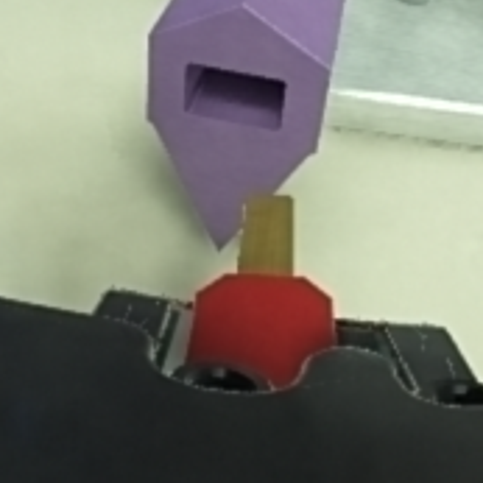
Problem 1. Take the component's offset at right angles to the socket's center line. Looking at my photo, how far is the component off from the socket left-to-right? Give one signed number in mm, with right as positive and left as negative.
+13.4 mm
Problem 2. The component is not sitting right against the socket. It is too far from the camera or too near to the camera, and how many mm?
Too near to the camera, by 4.9 mm.
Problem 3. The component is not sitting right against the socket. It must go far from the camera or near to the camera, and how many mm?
Far from the camera, by 4.9 mm.
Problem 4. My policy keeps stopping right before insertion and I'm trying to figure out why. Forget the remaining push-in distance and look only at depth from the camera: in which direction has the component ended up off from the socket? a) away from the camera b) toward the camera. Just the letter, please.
b
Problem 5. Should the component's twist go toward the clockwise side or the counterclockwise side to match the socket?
clockwise
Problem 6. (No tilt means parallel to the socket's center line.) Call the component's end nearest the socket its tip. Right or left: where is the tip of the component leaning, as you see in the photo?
left
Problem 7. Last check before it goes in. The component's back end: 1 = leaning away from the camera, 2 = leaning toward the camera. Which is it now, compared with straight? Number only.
2
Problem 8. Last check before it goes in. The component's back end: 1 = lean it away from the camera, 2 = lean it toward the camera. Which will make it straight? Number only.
1
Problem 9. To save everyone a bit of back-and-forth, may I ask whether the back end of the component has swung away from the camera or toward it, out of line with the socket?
Toward
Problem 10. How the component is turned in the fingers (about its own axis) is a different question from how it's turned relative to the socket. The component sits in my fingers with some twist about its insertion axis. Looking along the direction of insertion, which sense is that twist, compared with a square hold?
Counterclockwise
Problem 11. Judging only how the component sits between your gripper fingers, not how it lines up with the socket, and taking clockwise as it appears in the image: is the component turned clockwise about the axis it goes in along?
No
